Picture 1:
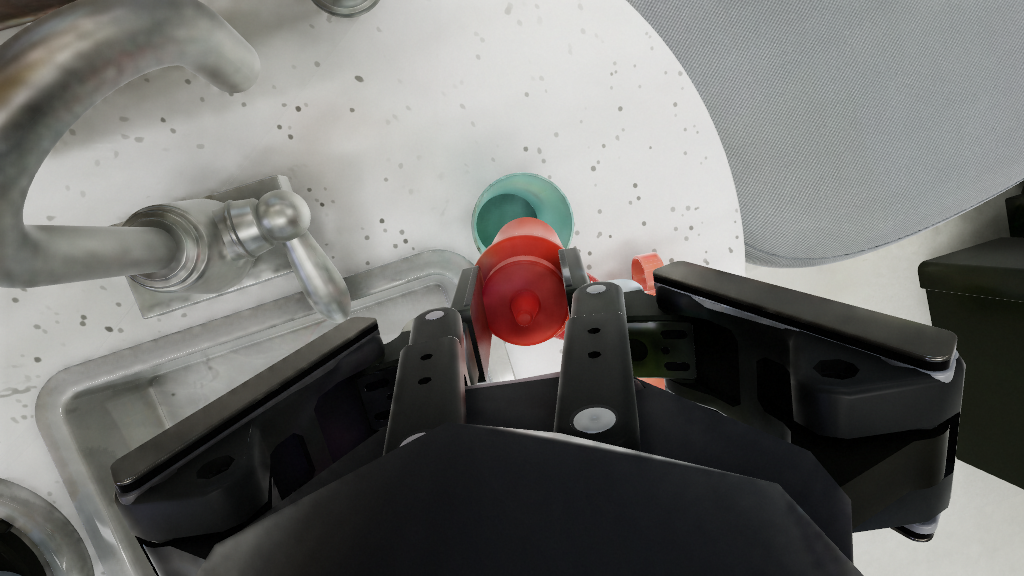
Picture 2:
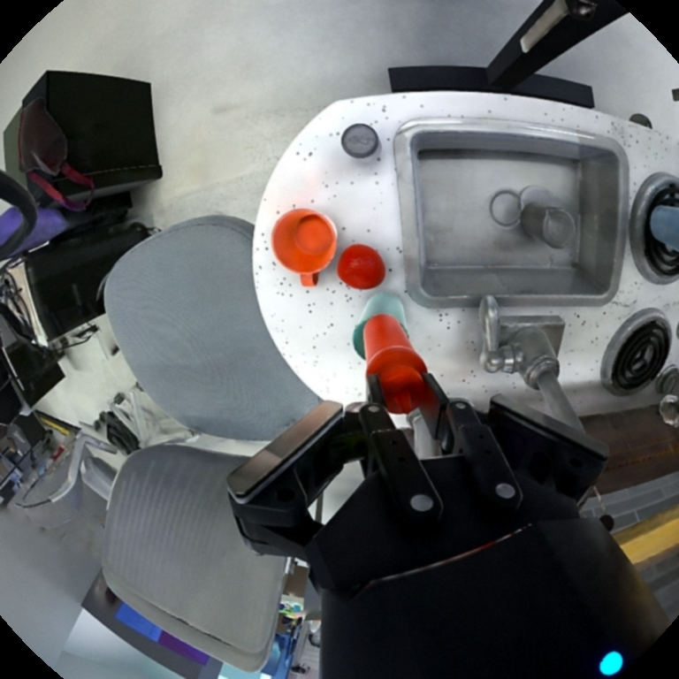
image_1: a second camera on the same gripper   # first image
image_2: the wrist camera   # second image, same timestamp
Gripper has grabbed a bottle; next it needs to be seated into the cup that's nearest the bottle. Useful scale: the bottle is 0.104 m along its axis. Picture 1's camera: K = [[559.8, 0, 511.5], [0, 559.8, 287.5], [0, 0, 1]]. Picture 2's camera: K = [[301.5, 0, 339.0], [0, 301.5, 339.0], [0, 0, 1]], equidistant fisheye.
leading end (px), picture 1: [526, 250]
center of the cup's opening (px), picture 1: [523, 225]
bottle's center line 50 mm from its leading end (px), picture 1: [526, 275]
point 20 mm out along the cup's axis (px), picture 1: [530, 224]
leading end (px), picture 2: [382, 331]
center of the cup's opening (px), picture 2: [380, 341]
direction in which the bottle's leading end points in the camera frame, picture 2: [0.01, -0.41, 0.91]
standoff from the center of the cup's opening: 3.8 mm
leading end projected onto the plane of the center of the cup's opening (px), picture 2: [382, 329]
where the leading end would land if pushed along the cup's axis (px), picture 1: [525, 250]

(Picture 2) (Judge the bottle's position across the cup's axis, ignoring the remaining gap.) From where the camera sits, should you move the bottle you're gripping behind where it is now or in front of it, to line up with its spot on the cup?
Behind

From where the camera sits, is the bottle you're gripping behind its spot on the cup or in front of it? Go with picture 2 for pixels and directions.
In front

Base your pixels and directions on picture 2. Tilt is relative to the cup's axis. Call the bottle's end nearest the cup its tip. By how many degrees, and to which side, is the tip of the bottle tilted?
10° to the left

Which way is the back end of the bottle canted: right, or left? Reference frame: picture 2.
It's canted right.

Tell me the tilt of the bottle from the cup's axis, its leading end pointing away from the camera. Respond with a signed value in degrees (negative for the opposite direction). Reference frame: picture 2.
+7

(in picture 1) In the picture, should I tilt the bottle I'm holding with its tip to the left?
Yes
